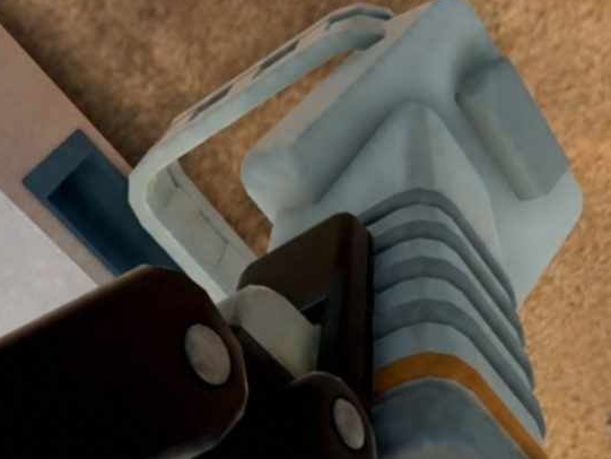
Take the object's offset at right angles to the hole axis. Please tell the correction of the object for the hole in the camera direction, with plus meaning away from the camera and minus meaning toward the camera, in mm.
-9.7 mm
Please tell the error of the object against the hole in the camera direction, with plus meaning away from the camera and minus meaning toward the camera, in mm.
+9.7 mm
